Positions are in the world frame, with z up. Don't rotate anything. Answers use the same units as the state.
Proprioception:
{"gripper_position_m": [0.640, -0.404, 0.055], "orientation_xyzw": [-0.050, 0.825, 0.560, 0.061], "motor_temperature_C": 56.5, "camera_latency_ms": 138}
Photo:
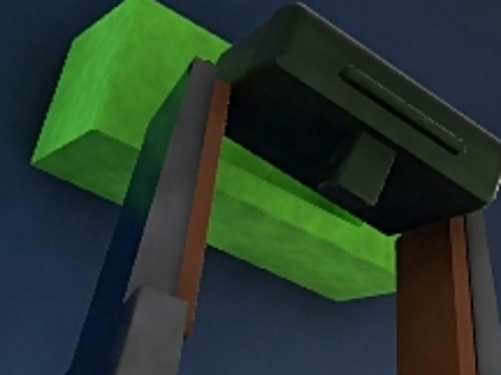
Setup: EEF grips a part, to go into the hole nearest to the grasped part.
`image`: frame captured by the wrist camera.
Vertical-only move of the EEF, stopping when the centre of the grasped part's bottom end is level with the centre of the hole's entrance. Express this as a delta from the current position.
[0.000, 0.000, -0.023]

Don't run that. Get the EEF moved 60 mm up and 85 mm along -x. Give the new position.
[0.555, -0.404, 0.115]
